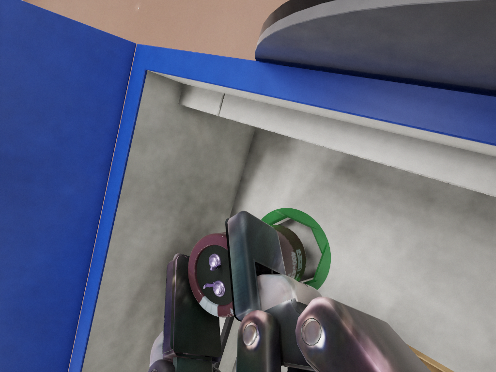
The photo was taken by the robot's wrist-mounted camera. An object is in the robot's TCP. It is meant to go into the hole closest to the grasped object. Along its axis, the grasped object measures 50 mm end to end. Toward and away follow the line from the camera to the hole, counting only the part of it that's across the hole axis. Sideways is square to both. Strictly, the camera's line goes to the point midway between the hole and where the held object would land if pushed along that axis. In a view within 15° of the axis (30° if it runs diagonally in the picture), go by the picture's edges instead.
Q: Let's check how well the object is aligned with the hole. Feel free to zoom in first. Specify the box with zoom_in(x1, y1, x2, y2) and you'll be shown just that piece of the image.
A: zoom_in(190, 180, 380, 370)
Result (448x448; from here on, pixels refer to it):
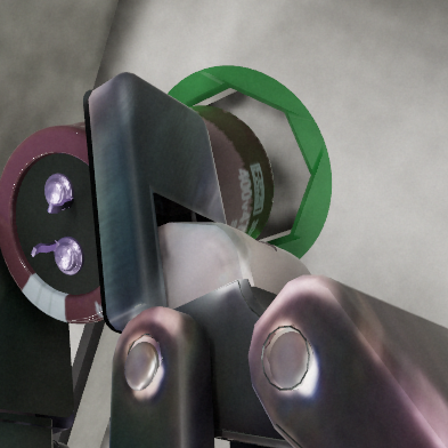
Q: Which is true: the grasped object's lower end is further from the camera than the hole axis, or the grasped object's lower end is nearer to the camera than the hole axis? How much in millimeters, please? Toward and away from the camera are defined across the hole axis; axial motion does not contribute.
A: 2.6 mm further
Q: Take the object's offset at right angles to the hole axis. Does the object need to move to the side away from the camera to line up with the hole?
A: No
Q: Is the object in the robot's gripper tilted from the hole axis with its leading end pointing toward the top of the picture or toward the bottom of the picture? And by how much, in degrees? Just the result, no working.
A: 1 degree down
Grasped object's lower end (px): (209, 178)
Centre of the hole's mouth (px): (230, 170)
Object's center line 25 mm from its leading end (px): (139, 200)
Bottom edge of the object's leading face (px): (234, 252)
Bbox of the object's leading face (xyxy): [149, 105, 276, 254]
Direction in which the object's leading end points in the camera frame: [0.58, 0.03, 0.81]
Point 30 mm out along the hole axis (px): (150, 197)
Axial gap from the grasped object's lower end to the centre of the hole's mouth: 4.9 mm
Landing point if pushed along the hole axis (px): (220, 174)
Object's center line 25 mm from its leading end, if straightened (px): (140, 202)
